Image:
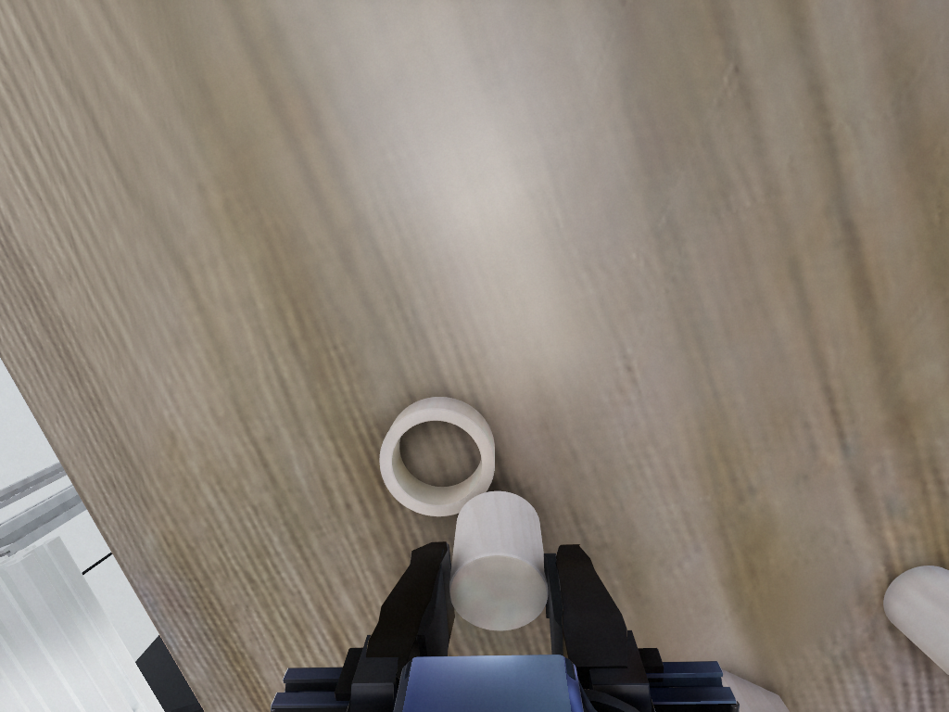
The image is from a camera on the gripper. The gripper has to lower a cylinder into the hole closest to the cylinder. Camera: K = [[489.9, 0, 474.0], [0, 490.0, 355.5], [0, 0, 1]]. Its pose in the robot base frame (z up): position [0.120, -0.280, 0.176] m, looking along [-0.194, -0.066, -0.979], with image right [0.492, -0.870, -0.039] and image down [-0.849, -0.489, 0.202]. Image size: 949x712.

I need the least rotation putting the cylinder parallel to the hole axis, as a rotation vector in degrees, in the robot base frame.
[-4, 7, 0]
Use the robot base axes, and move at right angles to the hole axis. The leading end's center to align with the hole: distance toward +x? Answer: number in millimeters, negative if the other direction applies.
6.7
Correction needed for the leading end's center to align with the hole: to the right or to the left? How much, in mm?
Left, 23.7 mm
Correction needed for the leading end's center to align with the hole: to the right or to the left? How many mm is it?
Left, 23.7 mm
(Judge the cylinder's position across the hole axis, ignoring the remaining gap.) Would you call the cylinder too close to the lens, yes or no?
No
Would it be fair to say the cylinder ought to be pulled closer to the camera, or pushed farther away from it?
pulled
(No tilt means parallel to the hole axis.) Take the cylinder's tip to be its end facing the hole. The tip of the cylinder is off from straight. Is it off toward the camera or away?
toward
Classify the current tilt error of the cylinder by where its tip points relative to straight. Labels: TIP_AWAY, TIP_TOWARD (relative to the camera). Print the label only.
TIP_TOWARD
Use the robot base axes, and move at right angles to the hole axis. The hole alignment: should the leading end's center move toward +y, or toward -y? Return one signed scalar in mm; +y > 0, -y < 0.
28.8
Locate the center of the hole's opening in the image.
(436, 464)
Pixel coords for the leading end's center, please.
(498, 526)
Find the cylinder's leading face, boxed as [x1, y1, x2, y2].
[456, 490, 539, 559]
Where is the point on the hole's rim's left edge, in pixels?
(391, 459)
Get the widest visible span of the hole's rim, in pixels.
91 px
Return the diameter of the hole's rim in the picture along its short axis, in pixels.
84 px
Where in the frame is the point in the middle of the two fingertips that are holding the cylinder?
(498, 570)
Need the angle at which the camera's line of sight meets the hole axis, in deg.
25 degrees
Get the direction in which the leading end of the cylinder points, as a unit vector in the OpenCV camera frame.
[0.04, -0.33, 0.94]
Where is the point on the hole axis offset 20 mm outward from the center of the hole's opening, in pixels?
(429, 491)
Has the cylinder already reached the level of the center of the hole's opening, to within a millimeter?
No
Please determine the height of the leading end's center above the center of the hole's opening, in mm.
5.9 mm
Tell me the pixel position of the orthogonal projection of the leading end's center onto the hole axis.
(434, 471)
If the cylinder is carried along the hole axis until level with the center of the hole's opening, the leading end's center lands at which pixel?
(497, 517)
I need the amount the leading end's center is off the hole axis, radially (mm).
29.5 mm
